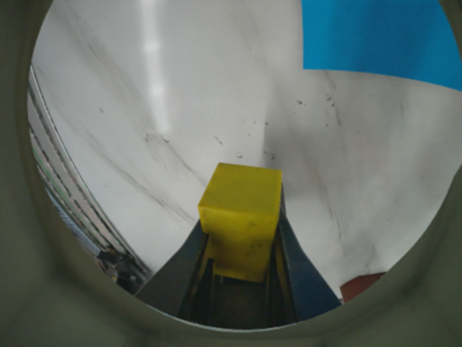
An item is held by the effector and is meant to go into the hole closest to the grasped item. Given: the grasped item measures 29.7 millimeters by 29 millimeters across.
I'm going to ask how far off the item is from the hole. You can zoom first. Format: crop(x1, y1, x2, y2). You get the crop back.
crop(140, 190, 290, 340)
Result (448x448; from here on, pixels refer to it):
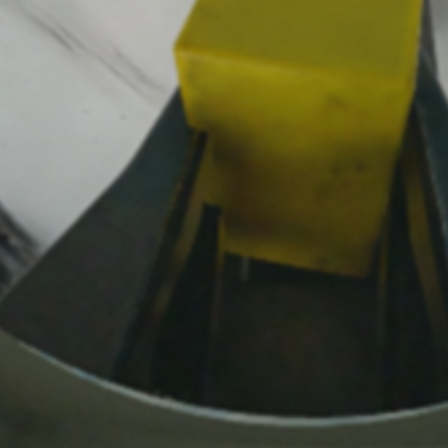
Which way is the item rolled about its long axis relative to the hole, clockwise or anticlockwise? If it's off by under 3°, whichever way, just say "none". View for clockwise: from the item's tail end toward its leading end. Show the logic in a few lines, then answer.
Across its leading end, its midline runs from [233, 189] to [377, 215]
Matched to the hole, that would run from [231, 199] to [378, 204]
So it's rolled about 9° clockwise
So: Clockwise
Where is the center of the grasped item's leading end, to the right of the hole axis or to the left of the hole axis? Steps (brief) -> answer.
Leading end at [304, 203], hole at [324, 214]
Gap along the axis ≈ 6.9 mm
Pushed straight in, it lands at [303, 214]
Its miss has a component of 20.8 px to the left
Scale that way ≈ 4.76 px/mm
Offset = 20.8 / 4.76 = 4.4 mm
So: Left
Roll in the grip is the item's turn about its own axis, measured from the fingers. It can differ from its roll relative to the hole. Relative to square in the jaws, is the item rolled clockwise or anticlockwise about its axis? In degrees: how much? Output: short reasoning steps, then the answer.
Across its leading end, its midline runs from [233, 189] to [377, 215]
Square in the fingers, that would run from [231, 199] to [378, 205]
So it's rolled about 9° clockwise
So: Clockwise, 9°
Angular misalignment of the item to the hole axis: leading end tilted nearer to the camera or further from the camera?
Nearer
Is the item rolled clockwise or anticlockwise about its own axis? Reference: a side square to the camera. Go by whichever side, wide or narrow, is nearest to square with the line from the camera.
Clockwise
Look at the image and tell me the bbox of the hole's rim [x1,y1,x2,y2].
[240, 145, 403, 287]
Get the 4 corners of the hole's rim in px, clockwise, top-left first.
[253, 145], [399, 150], [403, 287], [240, 281]
